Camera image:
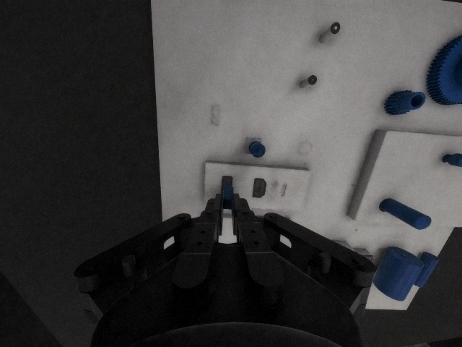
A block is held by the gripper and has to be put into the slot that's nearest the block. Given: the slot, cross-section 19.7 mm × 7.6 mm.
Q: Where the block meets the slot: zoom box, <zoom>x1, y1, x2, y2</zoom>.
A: <zoom>190, 140, 290, 240</zoom>
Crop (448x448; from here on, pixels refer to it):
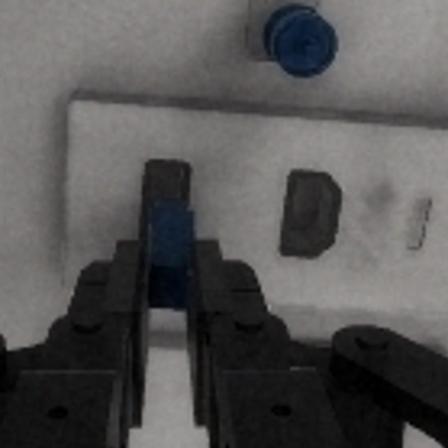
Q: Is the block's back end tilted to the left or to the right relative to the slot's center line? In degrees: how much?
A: Right, 1°
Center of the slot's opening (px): (164, 205)
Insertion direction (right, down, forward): [-0.03, -0.30, 0.95]
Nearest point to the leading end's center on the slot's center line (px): (165, 220)
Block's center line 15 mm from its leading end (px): (168, 261)
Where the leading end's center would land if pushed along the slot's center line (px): (166, 217)
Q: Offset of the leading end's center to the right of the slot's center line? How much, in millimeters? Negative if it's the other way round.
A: 0.3
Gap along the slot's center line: 9.2 mm
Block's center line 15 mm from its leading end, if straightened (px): (167, 261)
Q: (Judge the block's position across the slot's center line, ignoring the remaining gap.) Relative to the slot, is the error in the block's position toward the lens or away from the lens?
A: Away from the lens
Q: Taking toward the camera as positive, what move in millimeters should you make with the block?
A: 3.2 mm
